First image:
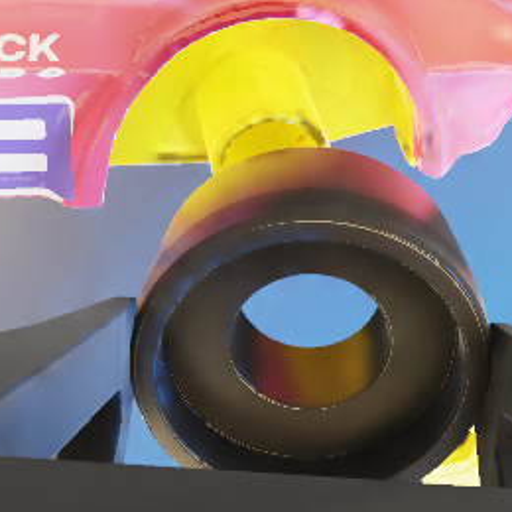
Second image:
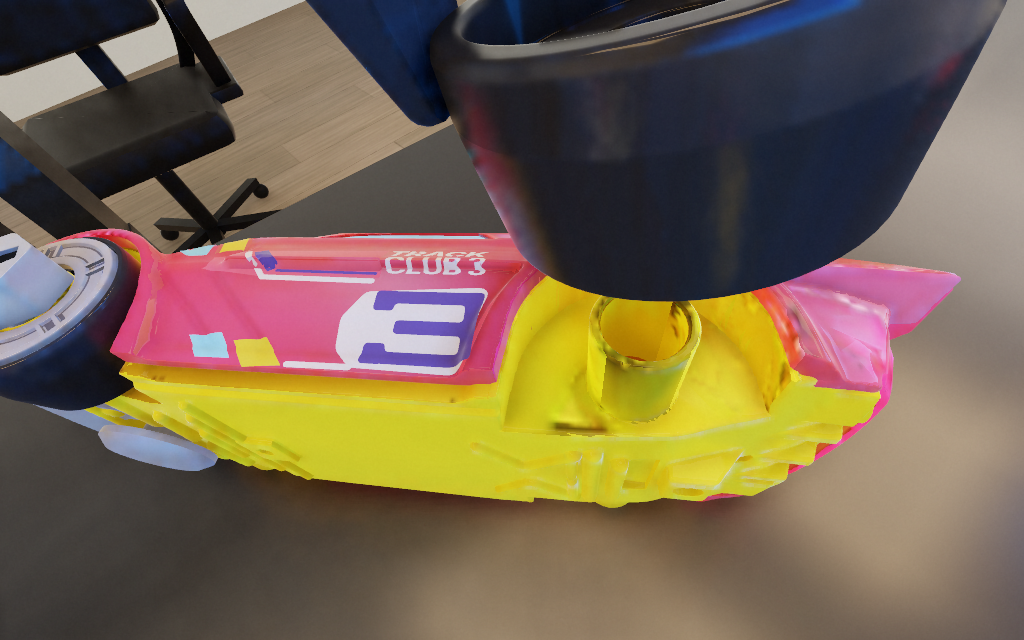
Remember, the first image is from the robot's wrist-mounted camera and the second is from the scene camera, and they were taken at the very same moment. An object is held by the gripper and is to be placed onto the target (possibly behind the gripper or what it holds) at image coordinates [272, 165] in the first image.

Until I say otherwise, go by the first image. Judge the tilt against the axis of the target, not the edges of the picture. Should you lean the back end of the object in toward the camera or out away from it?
away
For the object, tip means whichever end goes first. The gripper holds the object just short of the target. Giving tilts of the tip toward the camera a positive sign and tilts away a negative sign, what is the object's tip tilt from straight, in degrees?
-10°
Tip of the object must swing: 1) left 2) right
1
